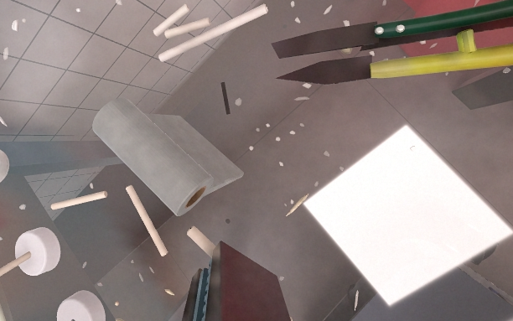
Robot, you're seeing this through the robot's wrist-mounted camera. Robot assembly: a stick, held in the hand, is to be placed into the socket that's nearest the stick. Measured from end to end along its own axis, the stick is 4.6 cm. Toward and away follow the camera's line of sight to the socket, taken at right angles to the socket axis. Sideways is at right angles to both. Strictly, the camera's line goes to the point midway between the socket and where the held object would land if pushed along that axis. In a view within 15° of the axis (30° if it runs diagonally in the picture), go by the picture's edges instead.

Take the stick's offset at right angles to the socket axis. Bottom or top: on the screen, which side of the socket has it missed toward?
bottom
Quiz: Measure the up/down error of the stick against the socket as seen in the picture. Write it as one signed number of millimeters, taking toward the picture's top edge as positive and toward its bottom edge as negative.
-10.0 mm
